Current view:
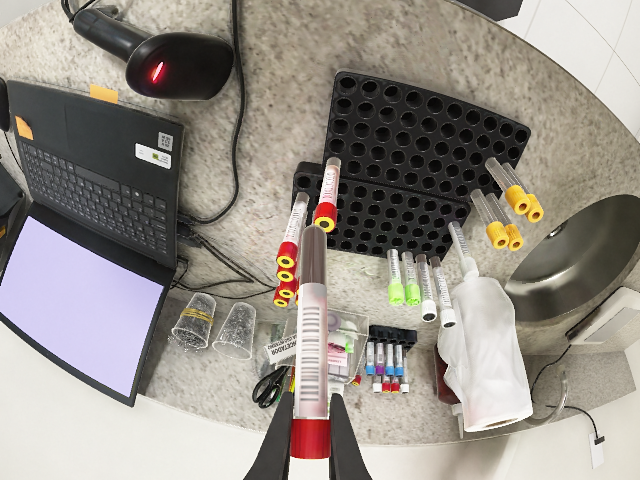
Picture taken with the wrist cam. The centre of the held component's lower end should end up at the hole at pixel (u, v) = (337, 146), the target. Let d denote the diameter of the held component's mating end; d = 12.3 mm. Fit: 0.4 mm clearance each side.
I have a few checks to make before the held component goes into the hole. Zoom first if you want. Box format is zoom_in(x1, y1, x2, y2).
zoom_in(170, 100, 410, 340)
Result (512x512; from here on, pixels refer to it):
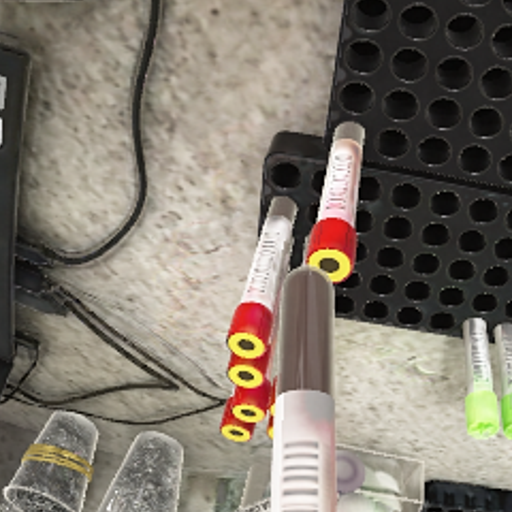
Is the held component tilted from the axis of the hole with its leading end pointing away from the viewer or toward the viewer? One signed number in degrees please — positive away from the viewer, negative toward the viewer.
-9.7
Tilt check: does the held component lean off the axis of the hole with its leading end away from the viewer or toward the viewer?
Toward
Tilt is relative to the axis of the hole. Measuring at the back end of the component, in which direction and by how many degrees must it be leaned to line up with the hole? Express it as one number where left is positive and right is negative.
+7.0°
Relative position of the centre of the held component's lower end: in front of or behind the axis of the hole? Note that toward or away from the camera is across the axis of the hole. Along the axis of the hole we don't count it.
In front
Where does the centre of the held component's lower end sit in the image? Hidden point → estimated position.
(308, 271)
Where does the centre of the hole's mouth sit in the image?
(356, 98)
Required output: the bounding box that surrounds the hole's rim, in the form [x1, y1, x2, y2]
[340, 83, 373, 112]
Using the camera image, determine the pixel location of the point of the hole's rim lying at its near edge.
(359, 83)
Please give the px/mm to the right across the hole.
2.5
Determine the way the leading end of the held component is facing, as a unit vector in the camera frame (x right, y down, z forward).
[0.01, -0.81, 0.59]
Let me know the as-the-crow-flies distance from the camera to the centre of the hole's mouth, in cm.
24.3 cm
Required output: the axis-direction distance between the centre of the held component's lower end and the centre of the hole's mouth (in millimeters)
114.3 mm
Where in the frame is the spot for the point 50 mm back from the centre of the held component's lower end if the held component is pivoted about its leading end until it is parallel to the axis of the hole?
(275, 447)
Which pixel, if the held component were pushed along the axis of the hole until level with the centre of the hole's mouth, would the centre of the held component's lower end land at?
(344, 86)
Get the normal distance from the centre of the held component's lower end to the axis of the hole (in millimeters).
7.1 mm
